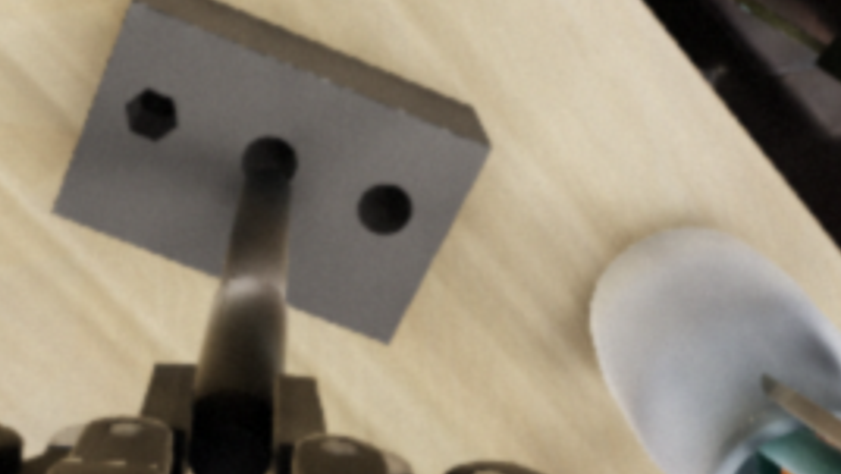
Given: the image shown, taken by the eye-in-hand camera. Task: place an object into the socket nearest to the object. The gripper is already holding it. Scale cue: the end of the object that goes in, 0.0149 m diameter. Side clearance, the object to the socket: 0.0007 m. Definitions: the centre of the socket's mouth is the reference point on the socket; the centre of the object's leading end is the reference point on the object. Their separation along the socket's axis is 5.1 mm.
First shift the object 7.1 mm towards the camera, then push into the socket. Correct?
No. Tilt the object's rear end 4° away from the camera, pivoting on its leading end. Then make that move, and slide it straight in.
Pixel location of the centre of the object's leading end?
(266, 192)
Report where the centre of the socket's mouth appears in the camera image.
(269, 163)
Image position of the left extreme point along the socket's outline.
(241, 159)
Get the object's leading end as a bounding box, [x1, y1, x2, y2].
[240, 167, 291, 216]
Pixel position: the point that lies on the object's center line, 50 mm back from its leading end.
(256, 258)
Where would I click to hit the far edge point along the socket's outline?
(266, 188)
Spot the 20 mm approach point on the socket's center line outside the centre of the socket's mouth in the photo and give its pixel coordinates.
(266, 189)
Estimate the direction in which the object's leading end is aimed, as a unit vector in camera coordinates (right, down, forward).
[0.04, -0.25, 0.97]
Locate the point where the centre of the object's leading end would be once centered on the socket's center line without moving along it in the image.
(268, 169)
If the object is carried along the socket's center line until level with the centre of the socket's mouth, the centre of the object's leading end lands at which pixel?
(266, 185)
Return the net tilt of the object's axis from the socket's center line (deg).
4°
